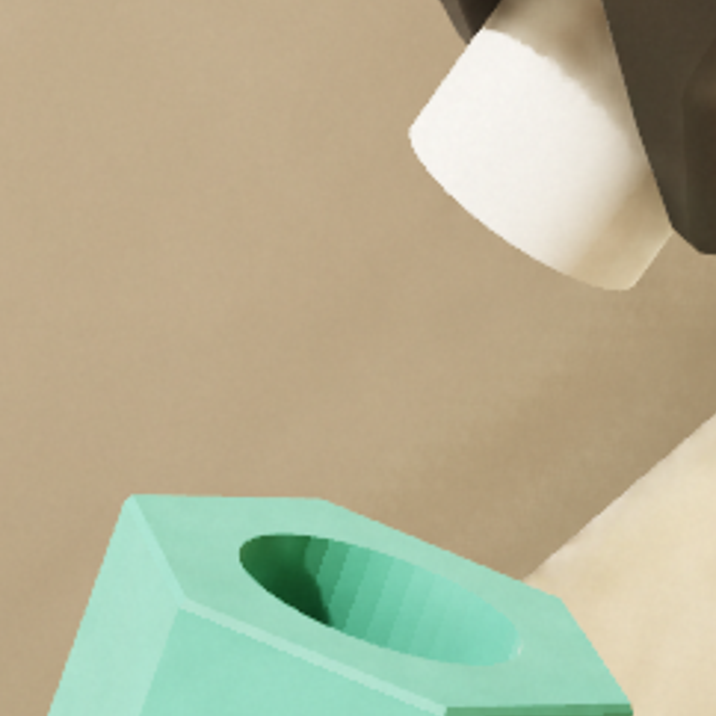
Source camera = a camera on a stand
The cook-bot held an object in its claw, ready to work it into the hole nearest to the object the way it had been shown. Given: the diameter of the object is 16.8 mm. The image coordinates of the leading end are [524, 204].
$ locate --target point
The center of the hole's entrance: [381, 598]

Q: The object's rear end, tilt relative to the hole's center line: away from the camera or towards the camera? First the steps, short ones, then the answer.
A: If it were straight, the object would be seen about 77° from end-on
It's seen about 74° from end-on
Its rear end leans 77 - 74 = 3° towards the camera, so its leading end points away from the camera
Answer: towards
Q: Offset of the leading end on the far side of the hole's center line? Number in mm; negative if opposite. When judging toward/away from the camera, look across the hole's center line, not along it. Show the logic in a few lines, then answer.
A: Leading end at [524, 204], hole at [381, 598]
Gap along the axis ≈ 27.0 mm
Pushed straight in, it lands at [378, 598]
Its miss has a component of 1.0 px towards the camera
Scale that way ≈ 4.79 px/mm
Offset = 1.0 / 4.79 = 0.2 mm
Answer: -0.2
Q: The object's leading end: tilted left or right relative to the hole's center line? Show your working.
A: Leading end at [524, 204]
10 mm back along its center line: [615, 77]
If it were straight, that would be at [579, 55]
The difference has a component of 41.8 px right
At about 16.34 px/mm, that's 41.8 / 16.34 = 2.6 mm
Its rear end leans asin(2.6 / 10) = 15° that way, so its leading end points left
Answer: left
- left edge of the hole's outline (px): [239, 547]
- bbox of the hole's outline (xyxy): [239, 534, 522, 665]
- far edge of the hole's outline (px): [396, 557]
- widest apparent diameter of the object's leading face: 271 px
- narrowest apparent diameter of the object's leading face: 76 px
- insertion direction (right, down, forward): [-0.35, 0.92, 0.18]
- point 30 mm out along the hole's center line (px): [542, 159]
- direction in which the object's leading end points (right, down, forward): [-0.58, 0.78, 0.22]
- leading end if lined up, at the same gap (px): [526, 204]
